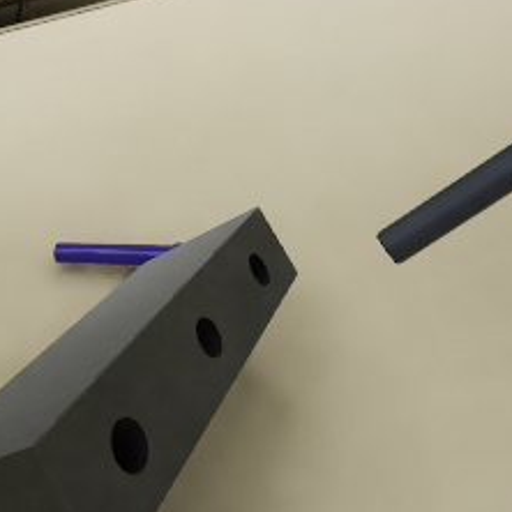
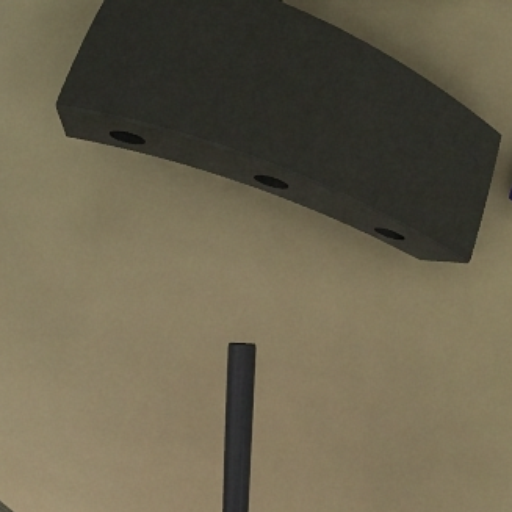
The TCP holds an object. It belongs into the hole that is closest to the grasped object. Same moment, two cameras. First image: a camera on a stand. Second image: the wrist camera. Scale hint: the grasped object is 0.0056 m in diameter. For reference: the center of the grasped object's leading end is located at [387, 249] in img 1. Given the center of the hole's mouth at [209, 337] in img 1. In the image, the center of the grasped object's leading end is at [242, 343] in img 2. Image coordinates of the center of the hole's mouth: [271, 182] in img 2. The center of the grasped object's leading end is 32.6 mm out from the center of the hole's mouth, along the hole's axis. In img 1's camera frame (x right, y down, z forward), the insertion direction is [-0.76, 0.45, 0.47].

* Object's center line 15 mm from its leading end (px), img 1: [476, 191]
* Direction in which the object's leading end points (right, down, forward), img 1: [-0.76, 0.59, 0.27]
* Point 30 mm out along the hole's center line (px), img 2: [226, 325]
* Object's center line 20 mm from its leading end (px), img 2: [238, 442]
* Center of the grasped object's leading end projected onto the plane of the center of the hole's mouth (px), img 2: [290, 187]
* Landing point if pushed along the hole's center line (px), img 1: [214, 321]
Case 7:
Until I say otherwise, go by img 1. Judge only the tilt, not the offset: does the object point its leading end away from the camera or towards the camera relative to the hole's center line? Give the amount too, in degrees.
10° towards
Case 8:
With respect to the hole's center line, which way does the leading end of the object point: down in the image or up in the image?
Down
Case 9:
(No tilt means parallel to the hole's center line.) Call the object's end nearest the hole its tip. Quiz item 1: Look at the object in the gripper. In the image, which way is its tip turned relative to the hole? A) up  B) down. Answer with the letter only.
B
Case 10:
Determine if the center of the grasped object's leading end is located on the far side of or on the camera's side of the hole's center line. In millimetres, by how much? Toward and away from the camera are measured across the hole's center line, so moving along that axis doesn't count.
3 mm to the far side
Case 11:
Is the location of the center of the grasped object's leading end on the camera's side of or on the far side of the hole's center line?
Far side
